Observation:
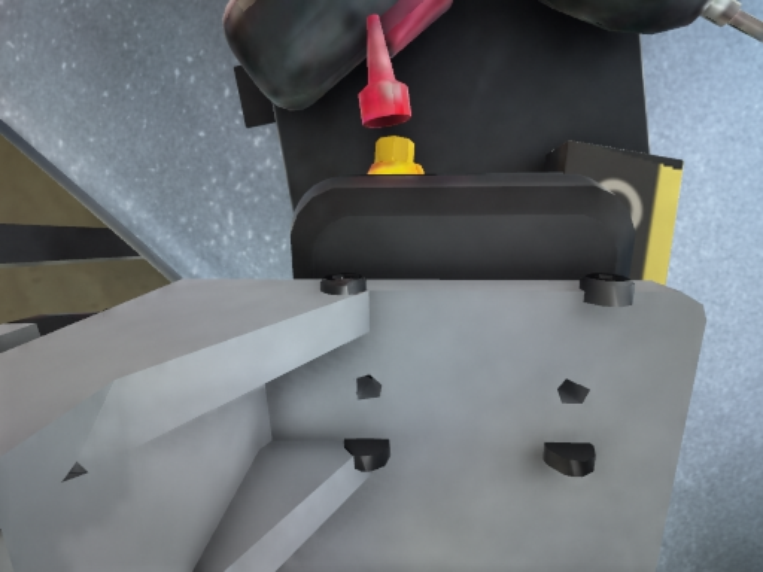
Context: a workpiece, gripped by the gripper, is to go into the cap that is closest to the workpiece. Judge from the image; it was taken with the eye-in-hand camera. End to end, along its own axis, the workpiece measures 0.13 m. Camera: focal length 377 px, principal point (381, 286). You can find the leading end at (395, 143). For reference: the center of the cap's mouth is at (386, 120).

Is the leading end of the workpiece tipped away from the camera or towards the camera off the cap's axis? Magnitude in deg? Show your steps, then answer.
If it were straight, the workpiece would be seen about 81° from end-on
It's seen about 70° from end-on
Its back end leans 81 - 70 = 11° towards the camera, so its leading end points away from the camera
Answer: Away, 11°

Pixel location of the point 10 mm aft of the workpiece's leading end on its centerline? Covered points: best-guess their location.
(393, 168)

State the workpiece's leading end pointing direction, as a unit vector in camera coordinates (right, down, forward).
[0.05, -1.00, -0.01]

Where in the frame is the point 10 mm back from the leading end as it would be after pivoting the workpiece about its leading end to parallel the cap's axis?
(397, 169)

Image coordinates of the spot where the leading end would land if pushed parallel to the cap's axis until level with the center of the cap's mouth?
(392, 117)
